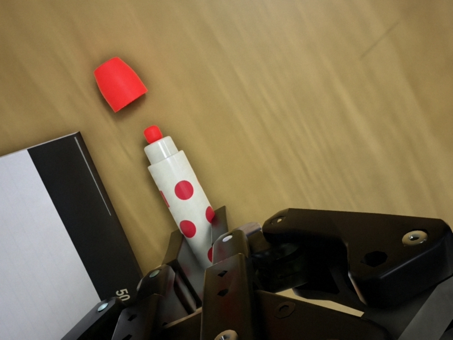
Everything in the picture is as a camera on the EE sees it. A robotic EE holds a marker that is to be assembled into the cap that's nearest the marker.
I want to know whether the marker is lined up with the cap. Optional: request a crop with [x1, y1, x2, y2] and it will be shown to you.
[80, 70, 270, 260]
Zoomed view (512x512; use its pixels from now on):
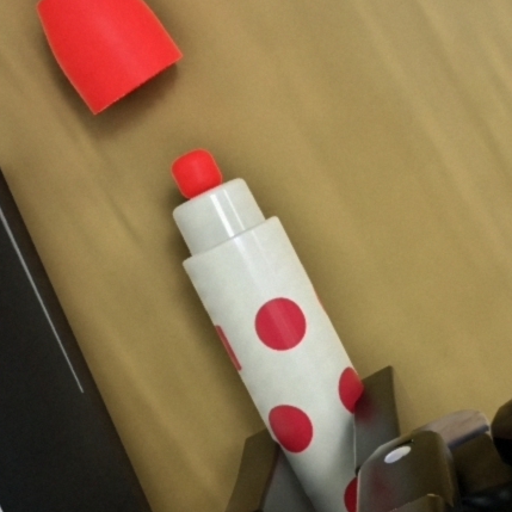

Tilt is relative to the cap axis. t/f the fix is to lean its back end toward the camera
false

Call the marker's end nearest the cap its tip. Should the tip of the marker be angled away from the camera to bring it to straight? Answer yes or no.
no

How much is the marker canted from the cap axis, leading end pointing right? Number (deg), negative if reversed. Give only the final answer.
8

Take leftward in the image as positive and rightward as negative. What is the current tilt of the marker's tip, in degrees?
-8°
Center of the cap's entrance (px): [138, 85]
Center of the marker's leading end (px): [186, 154]
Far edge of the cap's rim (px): [139, 85]
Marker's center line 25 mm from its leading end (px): [257, 293]
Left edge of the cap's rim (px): [104, 108]
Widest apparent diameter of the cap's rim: 82 px
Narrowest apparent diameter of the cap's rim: 1 px
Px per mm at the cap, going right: 6.1
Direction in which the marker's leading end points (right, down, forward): [-0.44, -0.89, -0.08]
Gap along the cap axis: 13.0 mm
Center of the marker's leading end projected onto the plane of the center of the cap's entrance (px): [137, 85]
